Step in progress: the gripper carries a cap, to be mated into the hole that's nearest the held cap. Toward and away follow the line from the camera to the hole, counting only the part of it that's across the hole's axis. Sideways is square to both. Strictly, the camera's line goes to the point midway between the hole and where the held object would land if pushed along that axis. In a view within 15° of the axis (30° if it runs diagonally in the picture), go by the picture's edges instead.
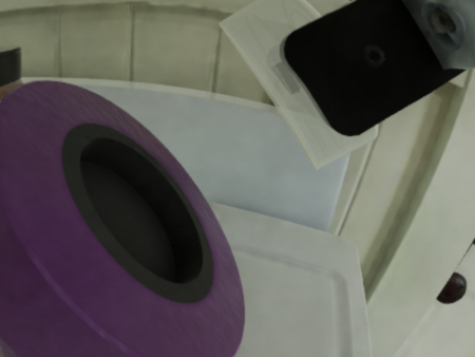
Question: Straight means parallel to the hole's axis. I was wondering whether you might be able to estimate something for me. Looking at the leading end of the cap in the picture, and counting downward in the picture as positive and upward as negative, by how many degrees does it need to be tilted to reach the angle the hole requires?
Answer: +3°
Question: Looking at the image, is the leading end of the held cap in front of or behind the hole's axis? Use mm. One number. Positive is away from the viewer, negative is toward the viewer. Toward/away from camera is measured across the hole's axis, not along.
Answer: 4.8
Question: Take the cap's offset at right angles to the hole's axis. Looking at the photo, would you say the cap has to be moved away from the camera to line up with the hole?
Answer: No
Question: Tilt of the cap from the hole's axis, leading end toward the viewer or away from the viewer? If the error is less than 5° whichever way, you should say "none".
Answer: none
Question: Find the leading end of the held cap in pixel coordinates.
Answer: (269, 95)
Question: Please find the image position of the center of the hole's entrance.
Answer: (148, 205)
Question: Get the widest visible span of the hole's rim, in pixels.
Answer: 174 px
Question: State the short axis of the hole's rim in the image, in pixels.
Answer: 77 px
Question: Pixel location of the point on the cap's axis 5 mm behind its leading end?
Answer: (286, 85)
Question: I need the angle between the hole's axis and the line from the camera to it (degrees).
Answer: 65°
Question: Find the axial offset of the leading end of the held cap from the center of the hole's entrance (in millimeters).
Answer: 43.0 mm
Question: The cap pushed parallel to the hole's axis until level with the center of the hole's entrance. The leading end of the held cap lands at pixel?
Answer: (142, 186)
